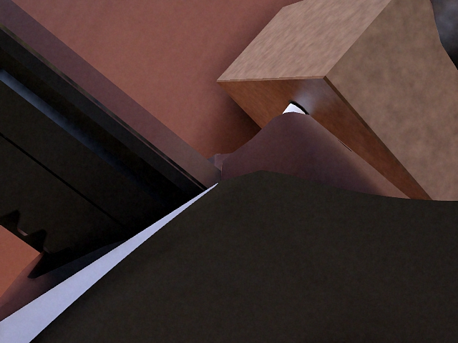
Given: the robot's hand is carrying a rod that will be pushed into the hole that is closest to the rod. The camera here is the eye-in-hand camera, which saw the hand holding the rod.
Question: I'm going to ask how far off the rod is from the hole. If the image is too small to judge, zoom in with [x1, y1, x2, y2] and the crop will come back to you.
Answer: [250, 50, 350, 150]
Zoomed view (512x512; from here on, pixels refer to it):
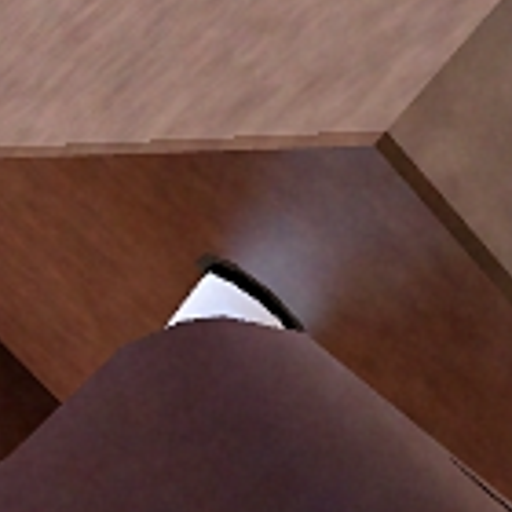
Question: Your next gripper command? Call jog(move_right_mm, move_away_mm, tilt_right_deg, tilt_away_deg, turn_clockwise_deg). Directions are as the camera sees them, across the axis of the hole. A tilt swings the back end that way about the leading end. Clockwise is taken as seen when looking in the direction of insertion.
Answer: jog(0.2, 2.4, -4, -5, 0)
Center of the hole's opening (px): (253, 304)
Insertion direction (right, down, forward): [0.65, -0.75, 0.11]
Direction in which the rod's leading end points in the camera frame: [0.61, -0.79, 0.02]
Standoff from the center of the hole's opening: 1 mm
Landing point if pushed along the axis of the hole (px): (259, 291)
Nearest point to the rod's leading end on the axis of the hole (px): (240, 318)
